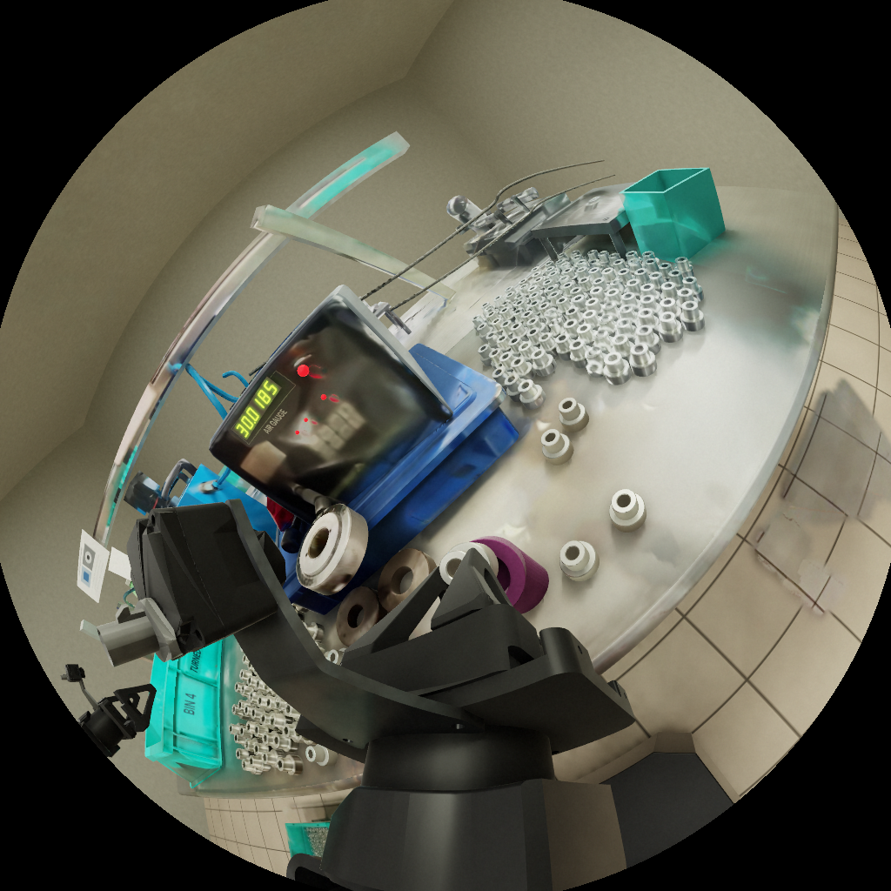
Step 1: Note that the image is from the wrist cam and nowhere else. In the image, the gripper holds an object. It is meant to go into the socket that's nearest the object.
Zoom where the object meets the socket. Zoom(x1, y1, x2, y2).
zoom(410, 510, 540, 640)
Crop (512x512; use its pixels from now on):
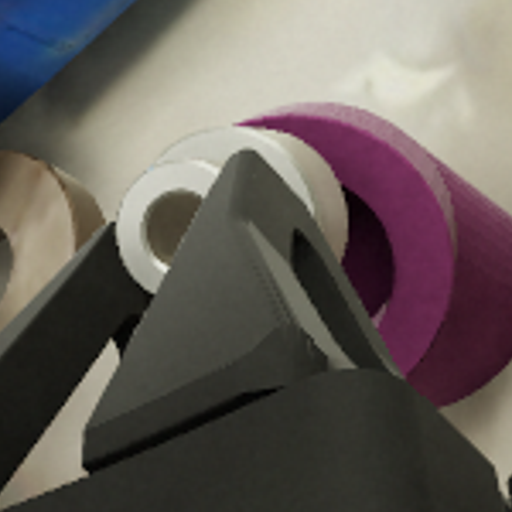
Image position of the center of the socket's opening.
(291, 271)
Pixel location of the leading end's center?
(254, 224)
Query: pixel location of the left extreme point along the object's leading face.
(166, 221)
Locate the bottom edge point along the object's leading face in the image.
(249, 319)
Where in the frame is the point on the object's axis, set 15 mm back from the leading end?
(213, 228)
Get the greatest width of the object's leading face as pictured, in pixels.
191
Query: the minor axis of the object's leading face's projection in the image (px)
180
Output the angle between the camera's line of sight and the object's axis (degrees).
22.2
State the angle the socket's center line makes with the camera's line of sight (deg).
14.2
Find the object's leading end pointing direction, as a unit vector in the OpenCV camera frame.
[0.46, 0.30, 0.84]
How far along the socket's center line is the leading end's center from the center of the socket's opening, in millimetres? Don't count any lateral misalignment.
Unclear when looking along the axis: about 0 to 14 mm. A look from the side would help.
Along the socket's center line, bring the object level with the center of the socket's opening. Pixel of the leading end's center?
(262, 217)
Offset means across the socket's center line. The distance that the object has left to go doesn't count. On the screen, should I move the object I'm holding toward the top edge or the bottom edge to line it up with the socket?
bottom
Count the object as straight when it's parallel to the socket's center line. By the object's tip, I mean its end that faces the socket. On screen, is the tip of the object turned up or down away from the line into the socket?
down
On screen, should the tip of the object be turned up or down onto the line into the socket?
up
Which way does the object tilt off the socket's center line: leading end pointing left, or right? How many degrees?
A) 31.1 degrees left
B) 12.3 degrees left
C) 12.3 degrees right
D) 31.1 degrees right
C
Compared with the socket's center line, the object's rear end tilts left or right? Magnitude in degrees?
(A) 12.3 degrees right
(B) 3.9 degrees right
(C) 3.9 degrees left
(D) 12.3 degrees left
D
